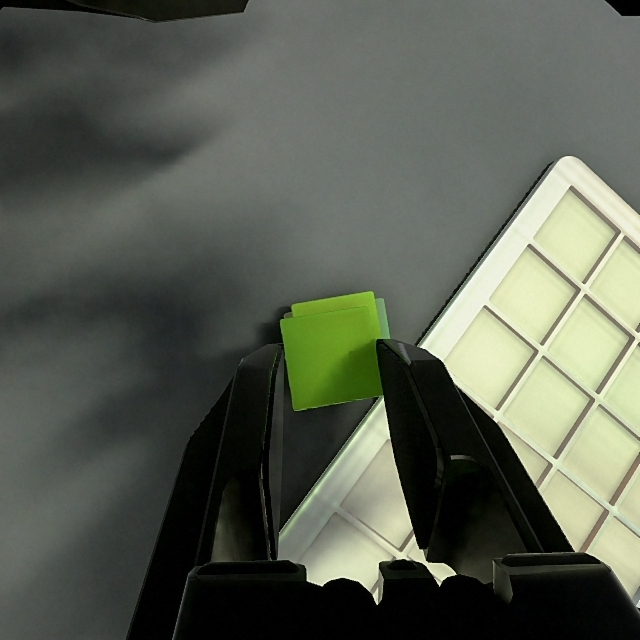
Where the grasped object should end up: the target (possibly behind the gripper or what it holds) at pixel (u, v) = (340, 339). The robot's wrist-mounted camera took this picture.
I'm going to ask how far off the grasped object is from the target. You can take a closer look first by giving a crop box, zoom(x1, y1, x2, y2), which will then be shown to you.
zoom(180, 210, 410, 440)
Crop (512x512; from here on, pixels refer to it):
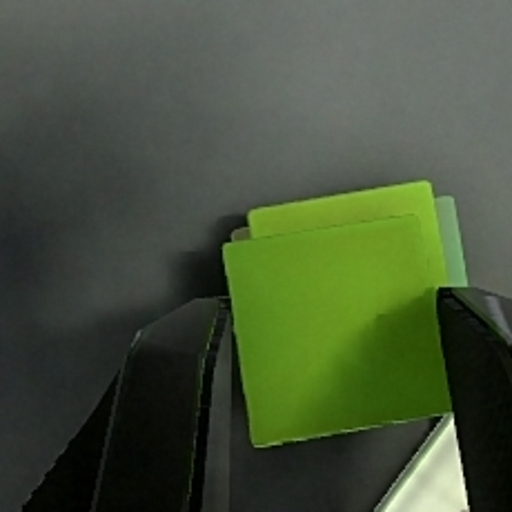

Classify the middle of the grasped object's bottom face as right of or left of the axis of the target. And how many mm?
left, 4.1 mm

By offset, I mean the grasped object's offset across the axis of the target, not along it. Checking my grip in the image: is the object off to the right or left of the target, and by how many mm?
Left, 4.1 mm

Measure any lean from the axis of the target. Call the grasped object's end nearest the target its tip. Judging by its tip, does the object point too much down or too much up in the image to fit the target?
down

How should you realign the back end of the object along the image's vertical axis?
Tilt it down

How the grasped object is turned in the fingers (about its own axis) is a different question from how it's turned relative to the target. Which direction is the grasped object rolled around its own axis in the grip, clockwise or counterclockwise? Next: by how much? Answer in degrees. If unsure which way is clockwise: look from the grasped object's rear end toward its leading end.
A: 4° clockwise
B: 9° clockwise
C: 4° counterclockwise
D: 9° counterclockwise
D
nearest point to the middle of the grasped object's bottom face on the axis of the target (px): (367, 288)
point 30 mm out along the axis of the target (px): (415, 289)
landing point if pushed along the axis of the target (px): (328, 327)

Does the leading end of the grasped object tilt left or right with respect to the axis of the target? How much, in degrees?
right, 6°

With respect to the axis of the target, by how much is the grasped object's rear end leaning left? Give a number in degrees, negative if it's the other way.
6
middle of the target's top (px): (357, 287)

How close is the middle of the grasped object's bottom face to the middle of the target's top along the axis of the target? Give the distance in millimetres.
Can't tell exactly from nearly end-on: roughly 0 to 12 mm. A side view would help.

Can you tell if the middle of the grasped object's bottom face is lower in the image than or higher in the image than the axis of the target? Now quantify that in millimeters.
lower, 5.5 mm

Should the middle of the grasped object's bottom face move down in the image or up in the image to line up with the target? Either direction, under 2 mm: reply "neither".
up
